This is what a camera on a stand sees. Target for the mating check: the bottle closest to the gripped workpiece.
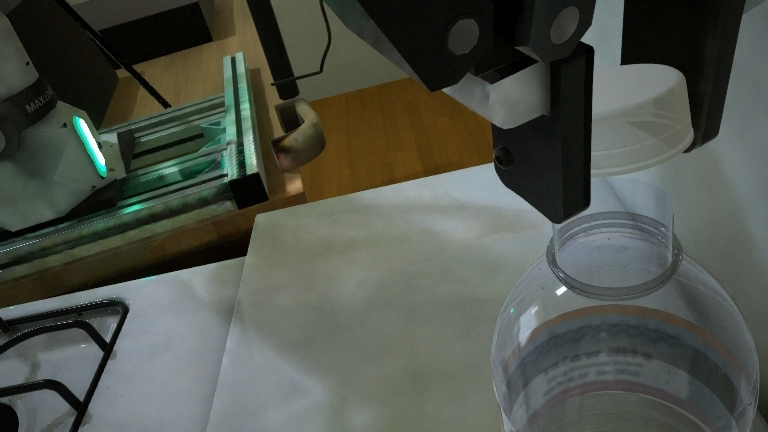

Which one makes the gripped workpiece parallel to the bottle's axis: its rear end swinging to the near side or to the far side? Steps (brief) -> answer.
If it were straight, the gripped workpiece would be seen about 59° from end-on
It's seen about 67° from end-on
Its rear end leans 67 - 59 = 8° to the far side, so its bottom points to the near side
So: near side

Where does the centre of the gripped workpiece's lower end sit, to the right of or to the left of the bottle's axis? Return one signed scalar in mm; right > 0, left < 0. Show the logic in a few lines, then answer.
Bottom at [614, 145], bottle at [611, 247]
Gap along the axis ≈ 25.3 mm
Pushed straight on, it lands at [618, 244]
Its miss has a component of 6.6 px right
Scale that way ≈ 4.78 px/mm
Offset = 6.6 / 4.78 = 1.4 mm
So: +1.4

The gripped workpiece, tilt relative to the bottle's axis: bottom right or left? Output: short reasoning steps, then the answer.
Bottom at [614, 145]
10 mm back along its center line: [607, 98]
If it were straight, that would be at [613, 100]
The difference has a component of 5.8 px left
At about 5.51 px/mm, that's 5.8 / 5.51 = 1.1 mm
Its rear end leans asin(1.1 / 10) = 6° that way, so its bottom points right
So: right

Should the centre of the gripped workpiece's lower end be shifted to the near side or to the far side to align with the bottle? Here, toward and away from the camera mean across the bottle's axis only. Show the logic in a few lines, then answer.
Bottom at [614, 145], bottle at [611, 247]
Gap along the axis ≈ 25.3 mm
Pushed straight on, it lands at [618, 244]
Its miss has a component of 2.9 px to the far side
Scale that way ≈ 2.83 px/mm
Offset = 2.9 / 2.83 = 1.0 mm
So: near side

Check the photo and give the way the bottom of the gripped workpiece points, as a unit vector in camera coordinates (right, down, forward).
[0.29, 0.87, 0.41]

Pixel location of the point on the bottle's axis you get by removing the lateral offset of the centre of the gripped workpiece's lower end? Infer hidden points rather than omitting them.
[607, 148]
